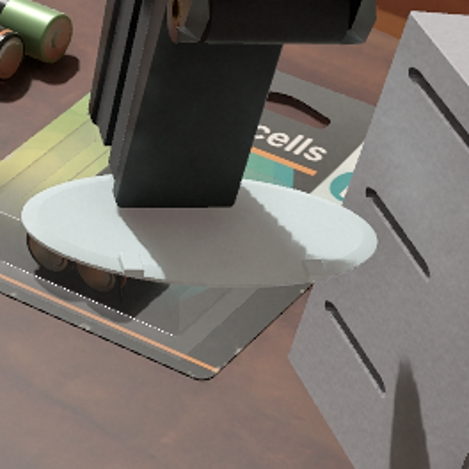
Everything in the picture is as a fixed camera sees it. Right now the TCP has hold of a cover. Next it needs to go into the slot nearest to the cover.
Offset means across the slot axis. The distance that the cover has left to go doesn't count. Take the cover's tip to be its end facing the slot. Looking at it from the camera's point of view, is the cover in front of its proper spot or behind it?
front
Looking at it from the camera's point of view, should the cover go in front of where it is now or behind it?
behind
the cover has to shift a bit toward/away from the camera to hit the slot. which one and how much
away, 2.0 mm
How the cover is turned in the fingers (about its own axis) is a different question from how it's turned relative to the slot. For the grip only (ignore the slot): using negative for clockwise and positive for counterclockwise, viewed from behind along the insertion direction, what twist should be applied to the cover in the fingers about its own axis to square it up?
-9°
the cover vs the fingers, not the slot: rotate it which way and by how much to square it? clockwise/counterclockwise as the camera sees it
clockwise, 9°
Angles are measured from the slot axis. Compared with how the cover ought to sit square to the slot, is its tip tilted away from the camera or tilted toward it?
Toward it
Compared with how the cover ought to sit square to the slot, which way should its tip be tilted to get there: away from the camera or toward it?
Away from the camera
